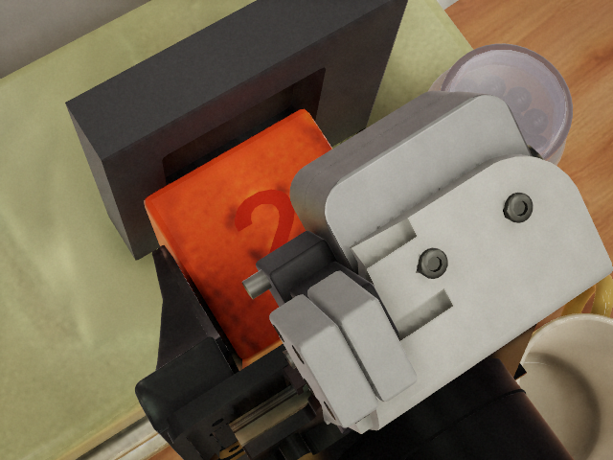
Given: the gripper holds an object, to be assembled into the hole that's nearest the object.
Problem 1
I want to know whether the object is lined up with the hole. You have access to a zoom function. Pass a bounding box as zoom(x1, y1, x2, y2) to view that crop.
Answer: zoom(90, 0, 450, 360)
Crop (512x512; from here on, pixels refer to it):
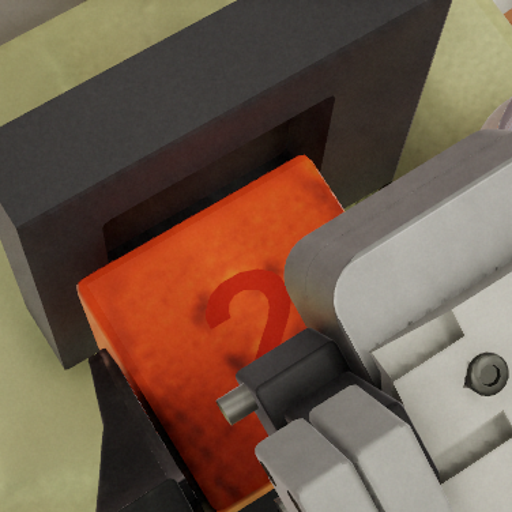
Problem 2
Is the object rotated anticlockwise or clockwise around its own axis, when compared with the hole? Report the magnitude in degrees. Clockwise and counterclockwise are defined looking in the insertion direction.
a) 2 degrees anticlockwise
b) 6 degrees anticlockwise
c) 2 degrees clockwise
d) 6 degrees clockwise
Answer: a
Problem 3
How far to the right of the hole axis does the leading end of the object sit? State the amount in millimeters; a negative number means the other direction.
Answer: -11
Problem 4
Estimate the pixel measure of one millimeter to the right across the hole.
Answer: 4.0
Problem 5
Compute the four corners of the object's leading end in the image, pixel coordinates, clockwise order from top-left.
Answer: (72, 280), (303, 148), (291, 228), (96, 341)
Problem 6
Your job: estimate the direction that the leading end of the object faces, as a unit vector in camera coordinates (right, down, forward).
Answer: [-0.53, -0.83, 0.17]
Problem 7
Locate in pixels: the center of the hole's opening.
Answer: (219, 208)
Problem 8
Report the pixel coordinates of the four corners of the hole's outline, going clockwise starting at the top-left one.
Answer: (101, 224), (336, 92), (315, 195), (117, 309)
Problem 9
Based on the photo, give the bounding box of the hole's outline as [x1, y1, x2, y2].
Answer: [101, 92, 336, 309]
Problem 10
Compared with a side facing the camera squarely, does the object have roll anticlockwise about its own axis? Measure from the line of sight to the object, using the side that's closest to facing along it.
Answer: no
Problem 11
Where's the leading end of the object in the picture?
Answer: (193, 251)
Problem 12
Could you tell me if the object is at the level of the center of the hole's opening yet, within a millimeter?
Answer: no
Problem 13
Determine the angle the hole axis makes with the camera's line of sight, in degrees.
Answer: 72 degrees
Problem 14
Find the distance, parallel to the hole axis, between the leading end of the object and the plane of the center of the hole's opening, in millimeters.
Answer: 8 mm
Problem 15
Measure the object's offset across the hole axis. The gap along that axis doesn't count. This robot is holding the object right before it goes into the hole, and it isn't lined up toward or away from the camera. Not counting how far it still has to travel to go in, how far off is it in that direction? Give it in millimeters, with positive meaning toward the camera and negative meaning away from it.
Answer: +8 mm
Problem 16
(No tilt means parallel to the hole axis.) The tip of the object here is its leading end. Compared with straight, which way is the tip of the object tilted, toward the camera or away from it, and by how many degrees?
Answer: Toward the camera, 2°
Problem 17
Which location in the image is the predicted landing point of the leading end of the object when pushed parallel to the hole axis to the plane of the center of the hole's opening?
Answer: (176, 225)
